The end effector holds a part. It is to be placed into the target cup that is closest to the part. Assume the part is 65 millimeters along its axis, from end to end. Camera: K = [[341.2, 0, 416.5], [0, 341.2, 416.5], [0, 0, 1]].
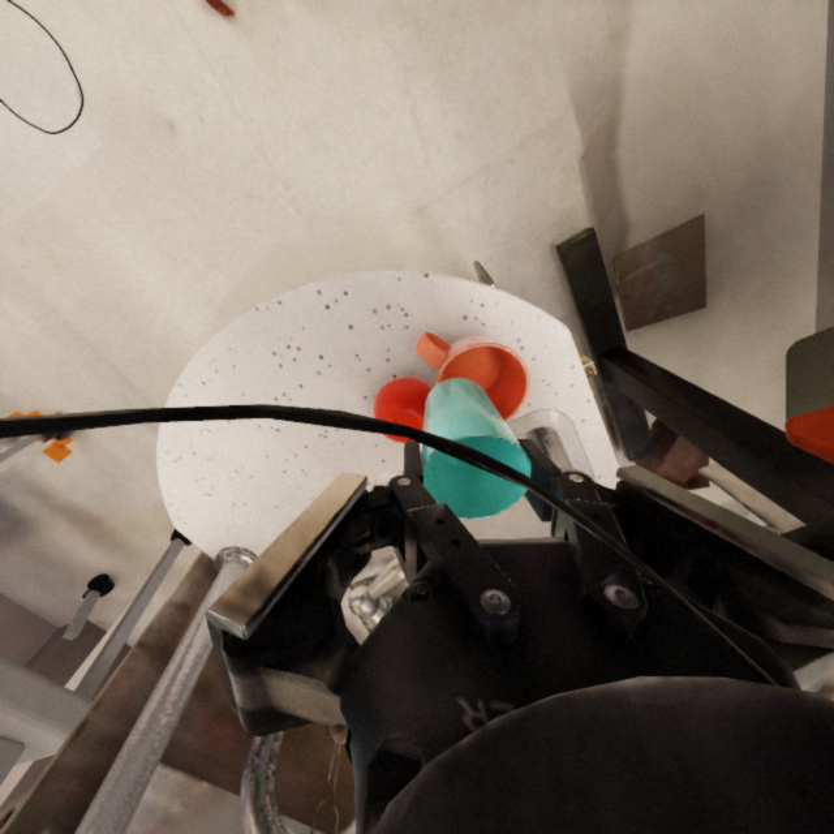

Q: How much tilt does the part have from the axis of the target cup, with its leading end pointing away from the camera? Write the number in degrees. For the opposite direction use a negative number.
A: -4

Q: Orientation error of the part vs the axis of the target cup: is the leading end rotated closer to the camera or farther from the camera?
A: closer

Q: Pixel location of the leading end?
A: (456, 405)

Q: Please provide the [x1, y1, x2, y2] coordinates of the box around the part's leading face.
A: [425, 377, 487, 430]

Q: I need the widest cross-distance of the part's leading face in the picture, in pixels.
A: 63 px

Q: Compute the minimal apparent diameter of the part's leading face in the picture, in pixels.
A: 53 px

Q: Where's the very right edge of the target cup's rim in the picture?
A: (525, 375)

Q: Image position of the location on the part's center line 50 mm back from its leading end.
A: (469, 458)

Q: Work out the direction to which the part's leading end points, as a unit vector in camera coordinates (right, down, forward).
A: [-0.02, -0.53, 0.85]

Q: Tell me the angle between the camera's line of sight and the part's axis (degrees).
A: 31°

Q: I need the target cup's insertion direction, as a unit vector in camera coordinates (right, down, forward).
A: [0.01, -0.47, 0.88]

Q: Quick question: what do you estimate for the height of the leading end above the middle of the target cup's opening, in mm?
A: 11 mm

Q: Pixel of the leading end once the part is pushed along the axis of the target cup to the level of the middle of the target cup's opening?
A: (454, 397)

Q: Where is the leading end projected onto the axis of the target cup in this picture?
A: (485, 397)
